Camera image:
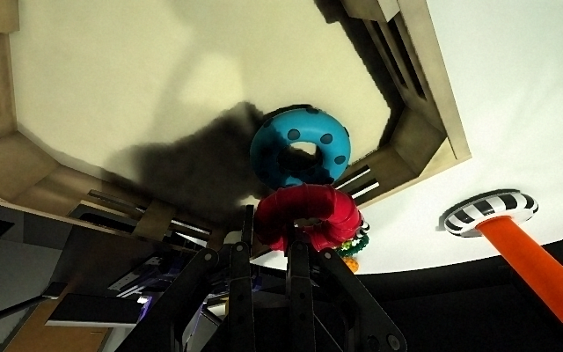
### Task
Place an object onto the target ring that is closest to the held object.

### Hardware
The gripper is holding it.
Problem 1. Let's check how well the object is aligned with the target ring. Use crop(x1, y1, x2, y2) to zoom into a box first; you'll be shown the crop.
crop(230, 100, 420, 290)
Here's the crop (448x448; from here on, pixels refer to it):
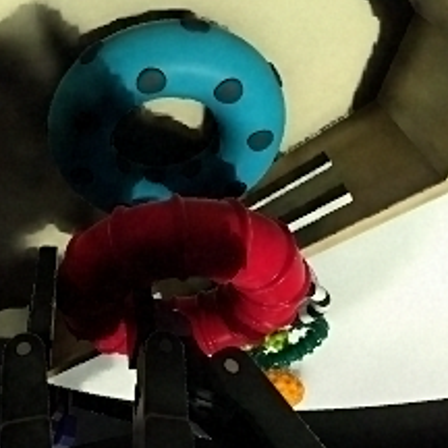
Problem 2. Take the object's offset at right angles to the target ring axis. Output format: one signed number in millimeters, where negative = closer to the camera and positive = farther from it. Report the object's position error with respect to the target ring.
34
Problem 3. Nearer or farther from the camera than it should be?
farther
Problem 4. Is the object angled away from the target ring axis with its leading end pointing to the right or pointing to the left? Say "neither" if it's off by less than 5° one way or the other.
neither
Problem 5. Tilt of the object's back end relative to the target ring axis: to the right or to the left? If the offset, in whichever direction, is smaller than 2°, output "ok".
ok
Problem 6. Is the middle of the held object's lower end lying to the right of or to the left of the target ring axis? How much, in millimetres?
4 mm left
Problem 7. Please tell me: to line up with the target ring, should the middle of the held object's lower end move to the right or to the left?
Right
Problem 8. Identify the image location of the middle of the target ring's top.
[168, 160]
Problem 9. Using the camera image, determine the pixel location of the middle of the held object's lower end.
[173, 258]
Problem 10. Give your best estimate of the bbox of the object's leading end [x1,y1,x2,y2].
[74, 193, 273, 304]
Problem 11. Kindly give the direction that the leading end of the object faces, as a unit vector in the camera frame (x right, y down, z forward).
[-0.02, -0.71, 0.70]
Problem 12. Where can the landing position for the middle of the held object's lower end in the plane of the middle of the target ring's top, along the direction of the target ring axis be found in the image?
[167, 216]
